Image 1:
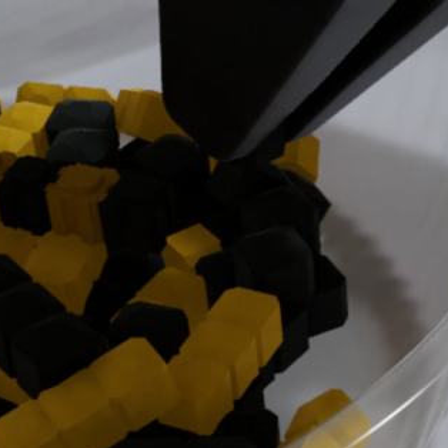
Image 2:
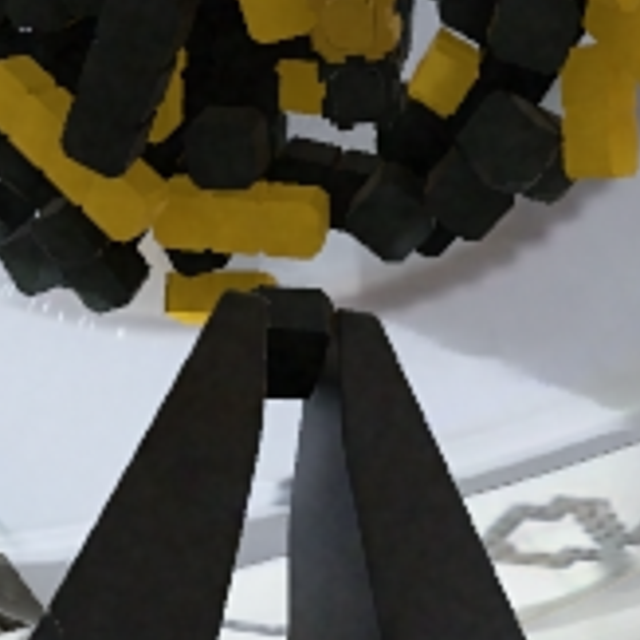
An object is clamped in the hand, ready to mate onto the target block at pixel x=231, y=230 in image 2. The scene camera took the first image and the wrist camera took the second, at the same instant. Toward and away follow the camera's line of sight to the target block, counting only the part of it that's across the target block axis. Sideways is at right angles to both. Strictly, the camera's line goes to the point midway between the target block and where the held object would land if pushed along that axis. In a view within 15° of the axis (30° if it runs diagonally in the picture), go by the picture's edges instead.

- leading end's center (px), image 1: (240, 150)
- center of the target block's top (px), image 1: (216, 335)
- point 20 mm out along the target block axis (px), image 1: (199, 193)
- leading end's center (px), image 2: (285, 322)
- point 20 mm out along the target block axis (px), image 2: (176, 321)
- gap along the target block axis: 19 mm
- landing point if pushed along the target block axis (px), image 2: (321, 232)
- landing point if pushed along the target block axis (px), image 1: (253, 282)
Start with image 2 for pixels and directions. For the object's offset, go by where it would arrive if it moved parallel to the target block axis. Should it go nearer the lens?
No
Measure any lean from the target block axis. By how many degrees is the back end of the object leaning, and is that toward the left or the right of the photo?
15°, toward the right.
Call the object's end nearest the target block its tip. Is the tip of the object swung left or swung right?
It's swung left.
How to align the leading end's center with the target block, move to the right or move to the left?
left
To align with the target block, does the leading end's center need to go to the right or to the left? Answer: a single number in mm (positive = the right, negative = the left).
-10
